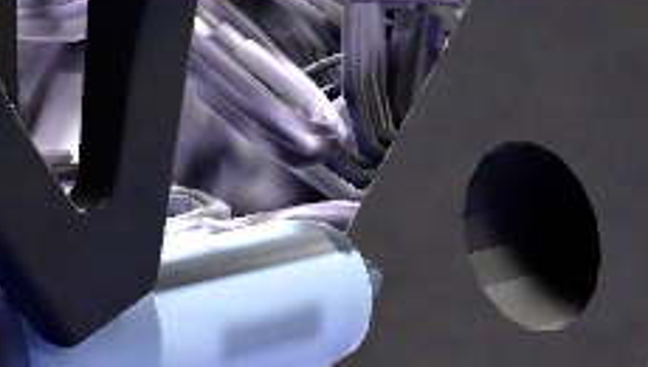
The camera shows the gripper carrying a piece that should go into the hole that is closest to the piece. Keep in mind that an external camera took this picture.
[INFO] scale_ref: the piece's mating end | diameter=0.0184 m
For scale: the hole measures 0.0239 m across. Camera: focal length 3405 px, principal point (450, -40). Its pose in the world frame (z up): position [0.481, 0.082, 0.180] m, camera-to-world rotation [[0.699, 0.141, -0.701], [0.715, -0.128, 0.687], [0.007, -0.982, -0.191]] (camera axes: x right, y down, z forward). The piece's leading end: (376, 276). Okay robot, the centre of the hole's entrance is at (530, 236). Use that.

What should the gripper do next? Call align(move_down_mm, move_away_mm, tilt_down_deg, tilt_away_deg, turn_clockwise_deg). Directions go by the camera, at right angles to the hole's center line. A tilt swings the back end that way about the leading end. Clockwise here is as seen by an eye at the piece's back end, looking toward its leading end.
align(0.0, -0.5, 0, 1, 0)
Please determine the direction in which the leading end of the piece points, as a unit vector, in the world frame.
[-0.01, 1.00, -0.01]
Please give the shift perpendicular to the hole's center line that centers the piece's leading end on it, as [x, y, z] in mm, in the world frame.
[0.5, 0.0, 0.2]
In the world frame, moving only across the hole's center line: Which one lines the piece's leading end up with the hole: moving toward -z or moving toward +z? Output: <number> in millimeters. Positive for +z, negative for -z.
0.2
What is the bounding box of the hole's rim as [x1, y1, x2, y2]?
[464, 141, 599, 330]
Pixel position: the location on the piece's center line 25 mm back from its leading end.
(219, 316)
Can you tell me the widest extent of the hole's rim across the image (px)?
195
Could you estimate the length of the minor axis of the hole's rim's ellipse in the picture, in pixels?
133
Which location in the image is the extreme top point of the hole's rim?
(505, 141)
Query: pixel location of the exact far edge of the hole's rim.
(467, 252)
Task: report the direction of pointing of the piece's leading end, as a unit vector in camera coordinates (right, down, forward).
[0.71, -0.12, 0.70]
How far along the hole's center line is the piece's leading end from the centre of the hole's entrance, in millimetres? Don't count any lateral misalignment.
26.0 mm
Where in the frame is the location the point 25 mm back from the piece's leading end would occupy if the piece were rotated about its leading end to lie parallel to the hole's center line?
(217, 318)
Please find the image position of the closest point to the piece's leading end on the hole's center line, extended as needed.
(379, 276)
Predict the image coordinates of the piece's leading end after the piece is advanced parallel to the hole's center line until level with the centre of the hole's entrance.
(528, 236)
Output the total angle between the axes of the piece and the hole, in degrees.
1
